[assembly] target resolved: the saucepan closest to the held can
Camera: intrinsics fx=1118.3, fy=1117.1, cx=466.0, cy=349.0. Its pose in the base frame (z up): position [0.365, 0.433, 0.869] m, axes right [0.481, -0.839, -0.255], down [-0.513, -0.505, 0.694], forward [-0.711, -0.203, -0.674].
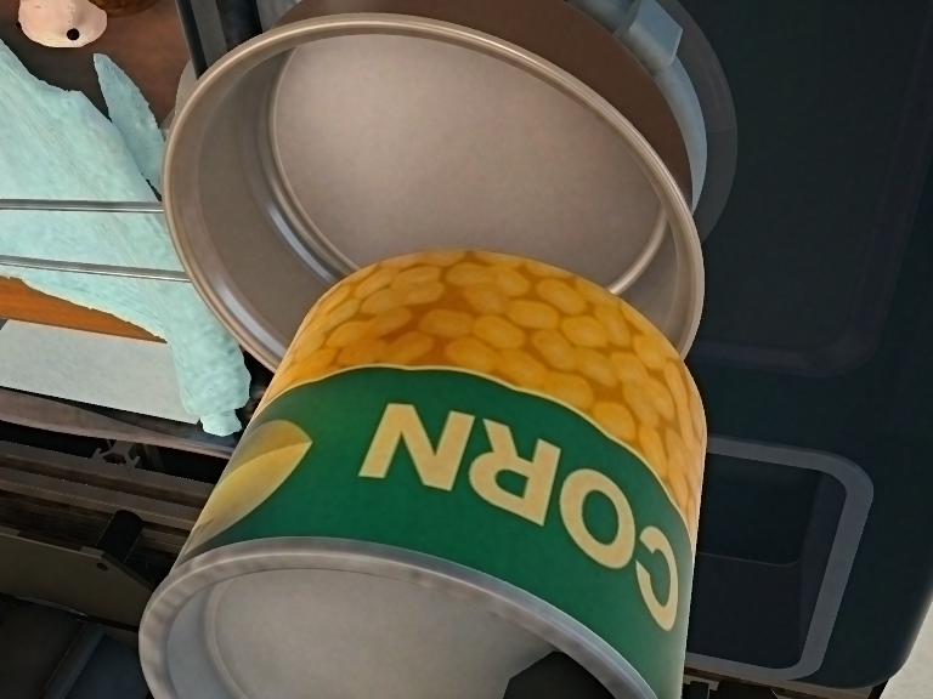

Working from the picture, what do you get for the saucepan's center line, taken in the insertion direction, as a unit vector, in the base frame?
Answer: [0.00, 0.00, -1.00]

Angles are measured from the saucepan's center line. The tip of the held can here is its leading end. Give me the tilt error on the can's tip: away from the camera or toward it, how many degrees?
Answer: Away from the camera, 4.4°

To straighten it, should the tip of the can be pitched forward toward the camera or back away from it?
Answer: The tip should be pitched forward toward the camera.

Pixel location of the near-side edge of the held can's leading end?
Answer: (560, 264)

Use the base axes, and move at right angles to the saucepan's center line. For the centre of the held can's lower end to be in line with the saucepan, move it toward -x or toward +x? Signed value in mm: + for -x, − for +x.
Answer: 7.7

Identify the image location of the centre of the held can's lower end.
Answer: (492, 417)

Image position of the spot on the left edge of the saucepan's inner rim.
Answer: (179, 177)

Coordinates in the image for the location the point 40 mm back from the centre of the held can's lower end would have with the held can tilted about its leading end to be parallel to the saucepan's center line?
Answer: (420, 638)

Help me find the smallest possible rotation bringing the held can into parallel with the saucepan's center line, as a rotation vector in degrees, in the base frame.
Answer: [1, -4, 0]

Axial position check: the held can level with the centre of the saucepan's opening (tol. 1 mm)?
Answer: No

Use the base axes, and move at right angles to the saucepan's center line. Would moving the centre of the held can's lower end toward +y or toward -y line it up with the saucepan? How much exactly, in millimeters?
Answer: +y, 18.0 mm

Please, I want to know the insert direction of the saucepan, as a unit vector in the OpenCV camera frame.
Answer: [0.26, -0.69, 0.67]

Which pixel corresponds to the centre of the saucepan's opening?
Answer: (423, 270)
